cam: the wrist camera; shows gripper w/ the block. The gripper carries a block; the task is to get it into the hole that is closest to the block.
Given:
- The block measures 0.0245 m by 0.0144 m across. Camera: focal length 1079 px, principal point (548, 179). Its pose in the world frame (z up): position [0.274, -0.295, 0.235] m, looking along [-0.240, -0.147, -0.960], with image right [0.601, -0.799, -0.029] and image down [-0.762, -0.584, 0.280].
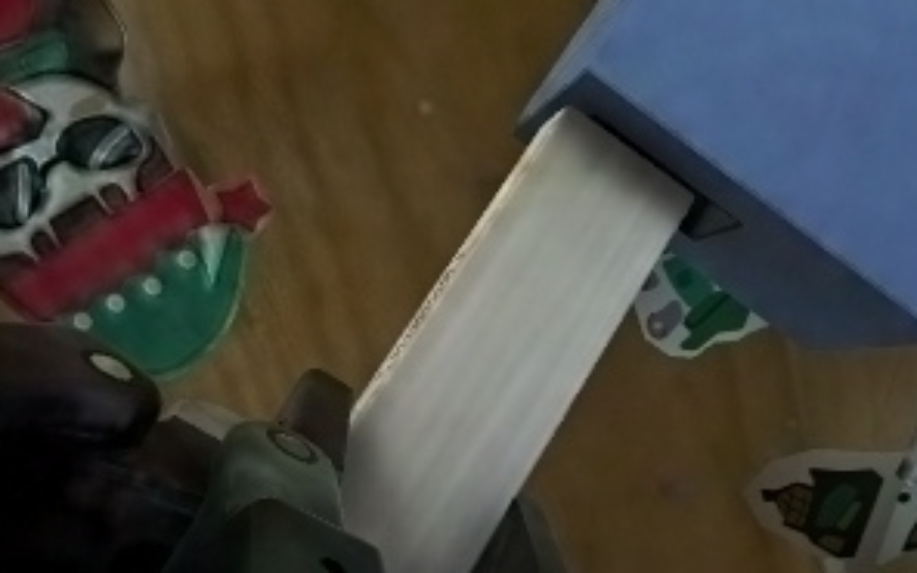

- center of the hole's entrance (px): (647, 181)
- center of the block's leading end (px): (618, 158)
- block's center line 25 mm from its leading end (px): (534, 289)
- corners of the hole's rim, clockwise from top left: (562, 142), (598, 118), (738, 222), (690, 237)
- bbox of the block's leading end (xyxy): [542, 101, 698, 210]
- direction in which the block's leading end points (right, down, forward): [0.52, -0.79, 0.31]
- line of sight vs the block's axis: 69 deg
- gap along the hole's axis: 1.3 mm
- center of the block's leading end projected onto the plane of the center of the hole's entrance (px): (622, 152)
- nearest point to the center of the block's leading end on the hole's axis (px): (643, 187)
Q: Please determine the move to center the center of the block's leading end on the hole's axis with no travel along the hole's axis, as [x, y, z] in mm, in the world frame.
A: [-1.9, -6.8, -2.9]
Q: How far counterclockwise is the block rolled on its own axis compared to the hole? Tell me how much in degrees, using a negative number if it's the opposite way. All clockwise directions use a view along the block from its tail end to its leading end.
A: 1
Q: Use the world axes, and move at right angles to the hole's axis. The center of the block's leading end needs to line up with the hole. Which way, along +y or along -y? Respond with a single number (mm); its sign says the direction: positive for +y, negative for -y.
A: -6.8
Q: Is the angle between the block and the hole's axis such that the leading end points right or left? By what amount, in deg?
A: 0 deg
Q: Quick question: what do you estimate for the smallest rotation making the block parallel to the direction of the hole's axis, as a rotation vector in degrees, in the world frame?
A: [0, 1, 0]
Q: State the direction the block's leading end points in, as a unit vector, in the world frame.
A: [0.84, 0.00, -0.54]
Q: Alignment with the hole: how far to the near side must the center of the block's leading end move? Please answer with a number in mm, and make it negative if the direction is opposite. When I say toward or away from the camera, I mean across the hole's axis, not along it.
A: -4.9
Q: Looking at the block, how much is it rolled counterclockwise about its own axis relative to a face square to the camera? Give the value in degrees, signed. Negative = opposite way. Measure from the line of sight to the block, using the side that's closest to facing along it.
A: -10
